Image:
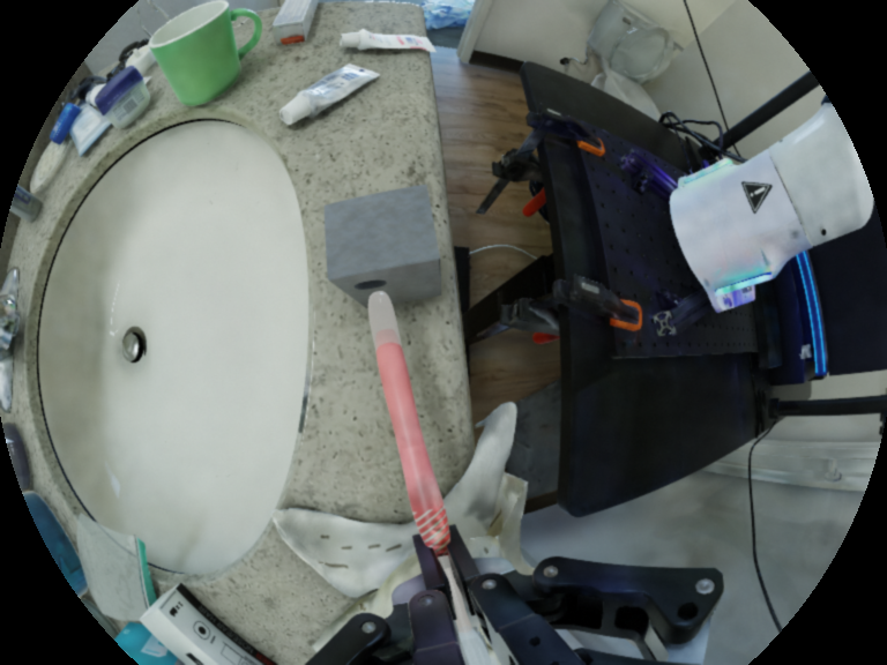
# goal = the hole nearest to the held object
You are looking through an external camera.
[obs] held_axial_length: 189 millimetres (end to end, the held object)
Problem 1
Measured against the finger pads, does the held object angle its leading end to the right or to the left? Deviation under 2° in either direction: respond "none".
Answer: none
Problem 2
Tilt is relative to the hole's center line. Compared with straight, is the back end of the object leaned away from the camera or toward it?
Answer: Toward the camera
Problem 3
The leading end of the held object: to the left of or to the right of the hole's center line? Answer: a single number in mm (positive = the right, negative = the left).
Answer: 2.9
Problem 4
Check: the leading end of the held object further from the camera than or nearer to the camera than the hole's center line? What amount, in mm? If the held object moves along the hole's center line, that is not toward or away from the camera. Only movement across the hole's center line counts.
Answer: 1.2 mm further
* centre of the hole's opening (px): (370,284)
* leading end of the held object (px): (377,293)
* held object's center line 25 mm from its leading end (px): (387,342)
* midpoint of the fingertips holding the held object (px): (438,547)
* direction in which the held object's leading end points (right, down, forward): [-0.25, -0.90, 0.34]
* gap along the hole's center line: 4.2 mm
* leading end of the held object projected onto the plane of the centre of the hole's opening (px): (376,284)
